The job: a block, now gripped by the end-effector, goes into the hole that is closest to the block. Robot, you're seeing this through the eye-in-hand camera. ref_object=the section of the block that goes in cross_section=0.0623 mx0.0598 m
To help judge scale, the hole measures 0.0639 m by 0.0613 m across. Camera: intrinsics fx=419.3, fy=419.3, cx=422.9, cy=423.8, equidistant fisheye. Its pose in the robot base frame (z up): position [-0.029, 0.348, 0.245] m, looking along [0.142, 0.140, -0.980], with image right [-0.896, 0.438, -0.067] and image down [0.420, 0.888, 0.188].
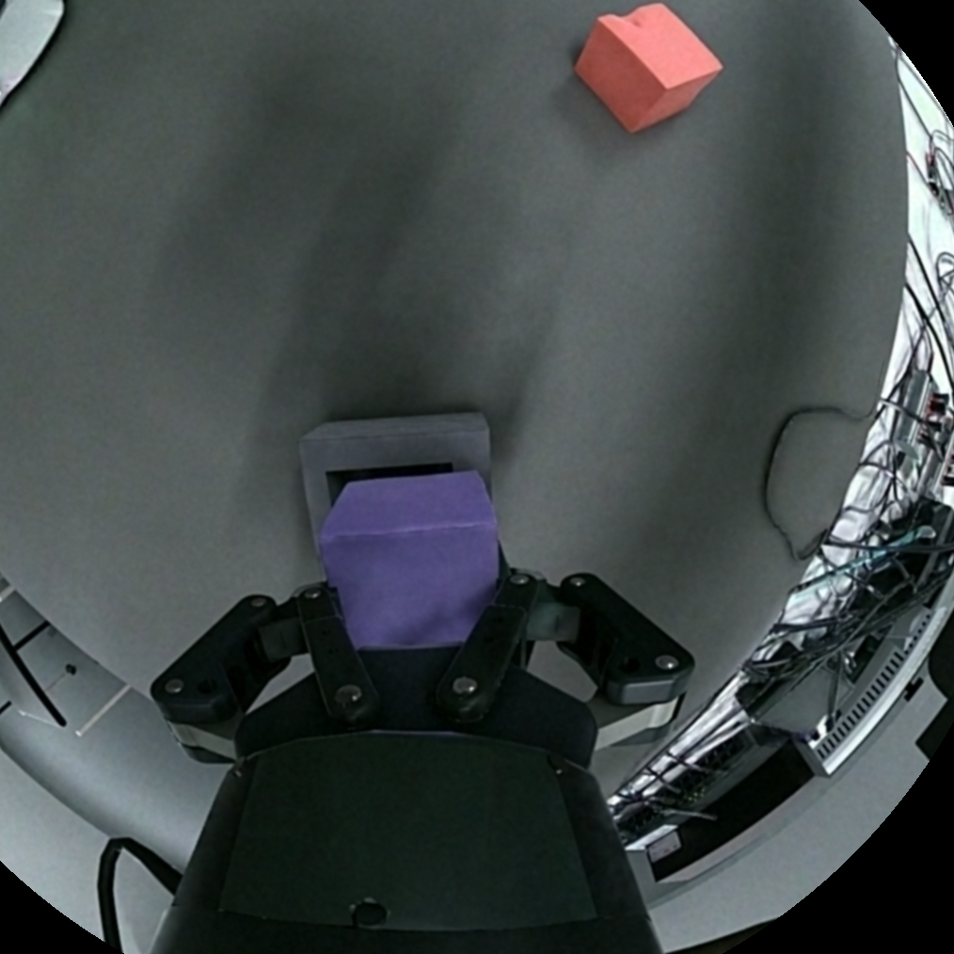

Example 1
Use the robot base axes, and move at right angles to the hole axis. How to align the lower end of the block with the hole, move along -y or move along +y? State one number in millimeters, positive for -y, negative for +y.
5.0

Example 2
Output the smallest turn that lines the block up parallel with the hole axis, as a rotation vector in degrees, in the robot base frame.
[3, 4, 0]

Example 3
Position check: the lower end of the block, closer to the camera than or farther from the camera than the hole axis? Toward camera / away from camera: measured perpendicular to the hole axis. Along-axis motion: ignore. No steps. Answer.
Closer

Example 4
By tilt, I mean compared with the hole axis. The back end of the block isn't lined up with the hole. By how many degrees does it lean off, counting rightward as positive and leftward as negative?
+5°

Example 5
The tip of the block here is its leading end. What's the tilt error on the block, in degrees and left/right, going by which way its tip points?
5° left

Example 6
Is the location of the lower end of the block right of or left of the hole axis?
Right

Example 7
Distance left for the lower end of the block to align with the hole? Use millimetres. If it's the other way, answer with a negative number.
11.6

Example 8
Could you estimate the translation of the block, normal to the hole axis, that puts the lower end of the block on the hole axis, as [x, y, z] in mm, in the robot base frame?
[10.9, -5.0, 0.0]

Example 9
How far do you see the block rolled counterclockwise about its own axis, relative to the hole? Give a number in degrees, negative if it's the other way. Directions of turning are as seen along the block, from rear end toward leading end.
0

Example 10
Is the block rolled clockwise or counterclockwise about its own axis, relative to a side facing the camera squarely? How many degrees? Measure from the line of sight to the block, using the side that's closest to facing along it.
Counterclockwise, 5°
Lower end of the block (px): (416, 530)
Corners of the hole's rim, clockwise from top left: (325, 469), (452, 462), (458, 572), (342, 574)
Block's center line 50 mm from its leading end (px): (416, 587)
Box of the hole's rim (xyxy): [325, 462, 458, 574]
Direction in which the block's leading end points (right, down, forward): [-0.02, -0.20, 0.98]
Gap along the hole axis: 7.7 mm
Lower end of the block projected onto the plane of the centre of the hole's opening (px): (417, 524)
